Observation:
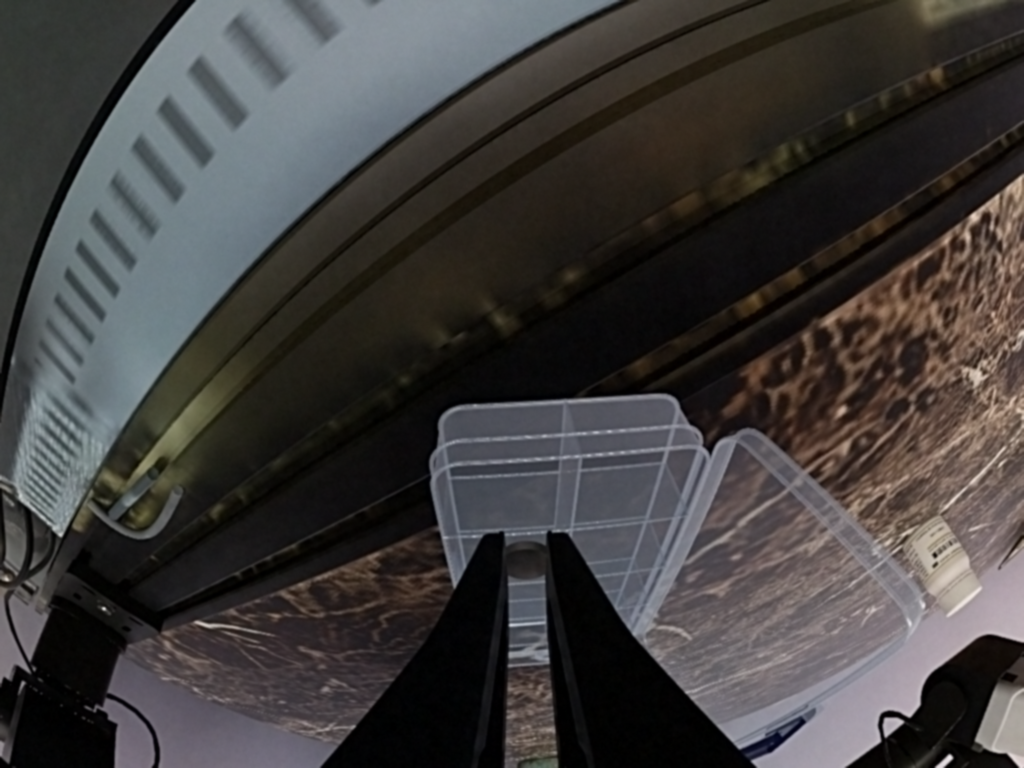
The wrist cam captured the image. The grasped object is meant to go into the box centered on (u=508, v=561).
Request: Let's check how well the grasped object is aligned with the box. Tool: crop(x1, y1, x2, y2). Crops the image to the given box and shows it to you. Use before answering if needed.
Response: crop(390, 380, 670, 660)
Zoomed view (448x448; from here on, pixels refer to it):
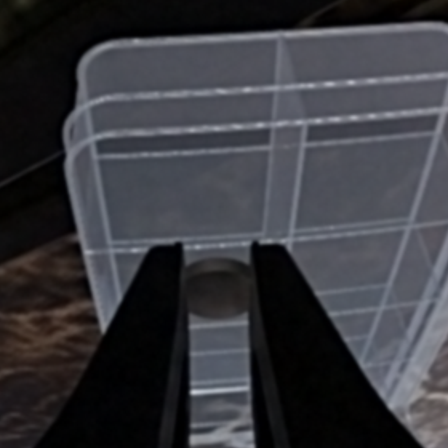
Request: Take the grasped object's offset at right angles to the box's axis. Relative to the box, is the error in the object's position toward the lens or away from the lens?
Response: Toward the lens
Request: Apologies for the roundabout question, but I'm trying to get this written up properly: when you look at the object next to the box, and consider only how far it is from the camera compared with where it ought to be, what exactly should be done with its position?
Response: Move it farther from the camera
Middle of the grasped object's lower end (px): (217, 276)
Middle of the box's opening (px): (189, 290)
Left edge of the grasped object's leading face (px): (176, 277)
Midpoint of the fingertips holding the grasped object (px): (216, 272)
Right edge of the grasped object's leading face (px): (259, 274)
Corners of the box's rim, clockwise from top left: (88, 252), (287, 241), (276, 319), (106, 329)
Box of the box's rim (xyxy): [88, 241, 287, 329]
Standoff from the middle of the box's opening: 5.2 mm
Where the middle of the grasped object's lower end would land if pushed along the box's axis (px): (215, 247)
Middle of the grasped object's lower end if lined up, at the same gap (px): (191, 317)
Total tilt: 6 degrees
